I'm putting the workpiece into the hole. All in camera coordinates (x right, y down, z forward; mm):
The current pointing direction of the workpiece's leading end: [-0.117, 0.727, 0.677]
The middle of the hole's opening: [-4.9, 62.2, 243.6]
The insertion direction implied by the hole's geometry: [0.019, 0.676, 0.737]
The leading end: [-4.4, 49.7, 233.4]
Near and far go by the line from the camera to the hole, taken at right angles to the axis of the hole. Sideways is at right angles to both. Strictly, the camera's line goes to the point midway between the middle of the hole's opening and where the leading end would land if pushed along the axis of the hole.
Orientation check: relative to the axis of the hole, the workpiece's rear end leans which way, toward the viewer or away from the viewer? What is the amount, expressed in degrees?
4 degrees away
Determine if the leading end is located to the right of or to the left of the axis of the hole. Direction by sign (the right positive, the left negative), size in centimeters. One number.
0.10
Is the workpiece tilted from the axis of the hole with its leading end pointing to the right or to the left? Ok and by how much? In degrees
8 degrees left
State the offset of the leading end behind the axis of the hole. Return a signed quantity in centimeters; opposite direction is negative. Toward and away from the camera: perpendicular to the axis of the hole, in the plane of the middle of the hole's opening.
0.22
